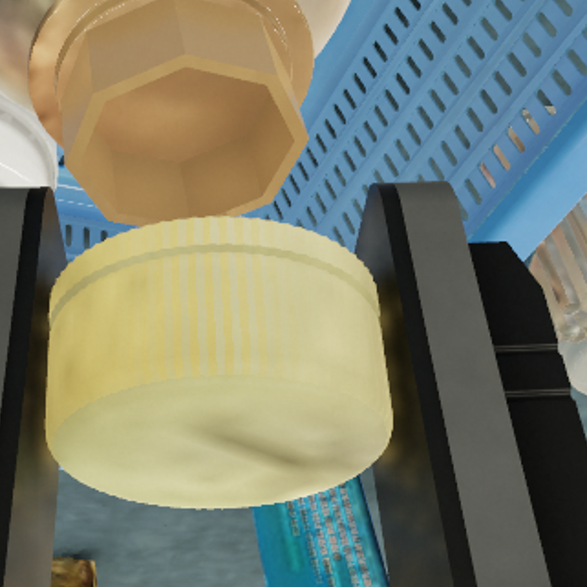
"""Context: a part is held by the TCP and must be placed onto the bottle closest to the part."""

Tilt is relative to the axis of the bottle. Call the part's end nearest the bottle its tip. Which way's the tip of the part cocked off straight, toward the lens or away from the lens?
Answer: Toward

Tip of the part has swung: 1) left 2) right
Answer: 2

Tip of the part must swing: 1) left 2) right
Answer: 1

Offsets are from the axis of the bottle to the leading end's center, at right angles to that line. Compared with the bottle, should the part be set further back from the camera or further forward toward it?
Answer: Further forward

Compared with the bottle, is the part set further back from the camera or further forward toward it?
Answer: Further back

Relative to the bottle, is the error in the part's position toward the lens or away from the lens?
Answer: Away from the lens
